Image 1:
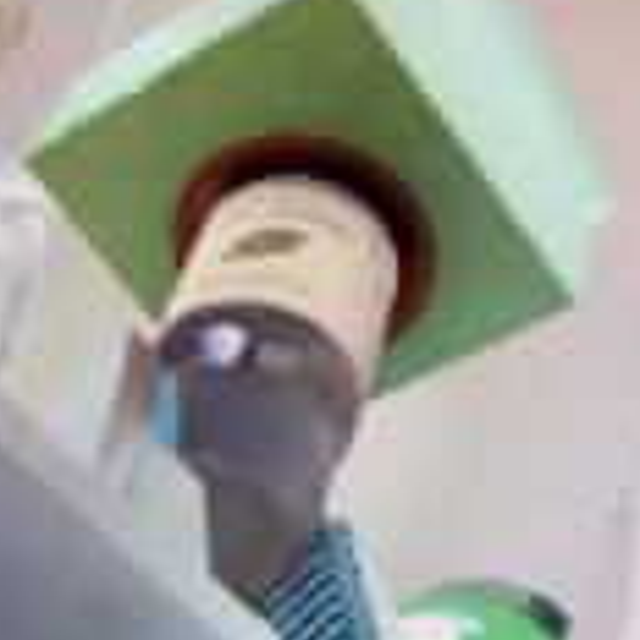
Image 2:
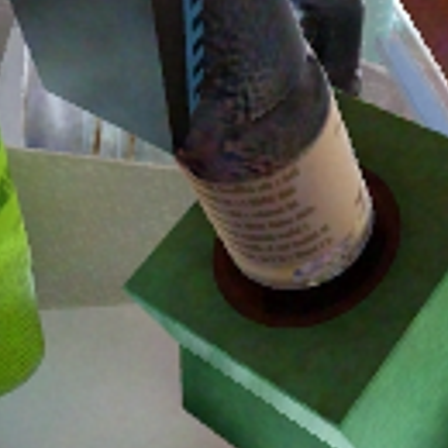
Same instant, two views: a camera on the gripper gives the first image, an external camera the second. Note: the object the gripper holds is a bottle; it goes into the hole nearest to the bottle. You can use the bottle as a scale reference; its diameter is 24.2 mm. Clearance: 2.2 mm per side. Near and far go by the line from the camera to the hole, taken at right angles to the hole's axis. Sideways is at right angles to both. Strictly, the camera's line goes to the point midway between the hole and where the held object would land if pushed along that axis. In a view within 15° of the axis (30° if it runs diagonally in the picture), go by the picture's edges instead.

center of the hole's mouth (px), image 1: (302, 252)
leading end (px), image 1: (298, 262)
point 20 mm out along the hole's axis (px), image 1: (267, 342)
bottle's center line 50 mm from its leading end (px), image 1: (214, 498)
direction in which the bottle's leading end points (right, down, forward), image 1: [0.20, -0.36, 0.91]
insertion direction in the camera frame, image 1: [0.24, -0.43, 0.87]
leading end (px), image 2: (301, 228)
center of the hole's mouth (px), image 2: (305, 238)
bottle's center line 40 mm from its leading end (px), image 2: (225, 63)
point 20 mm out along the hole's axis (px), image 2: (262, 169)
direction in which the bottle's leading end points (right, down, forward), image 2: [0.15, 0.53, 0.84]
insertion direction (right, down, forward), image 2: [0.23, 0.53, 0.82]
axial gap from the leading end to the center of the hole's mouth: 3 mm
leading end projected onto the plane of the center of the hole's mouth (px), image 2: (307, 237)
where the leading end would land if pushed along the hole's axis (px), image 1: (303, 249)

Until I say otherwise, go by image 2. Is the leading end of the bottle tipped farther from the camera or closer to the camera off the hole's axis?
farther

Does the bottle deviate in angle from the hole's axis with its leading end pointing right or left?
left

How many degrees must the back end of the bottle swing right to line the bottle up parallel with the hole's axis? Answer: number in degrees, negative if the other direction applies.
-3.7

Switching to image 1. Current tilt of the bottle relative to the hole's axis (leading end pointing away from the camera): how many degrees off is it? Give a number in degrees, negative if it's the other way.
4.7

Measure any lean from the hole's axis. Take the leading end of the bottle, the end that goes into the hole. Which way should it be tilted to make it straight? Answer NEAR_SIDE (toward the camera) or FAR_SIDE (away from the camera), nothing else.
NEAR_SIDE
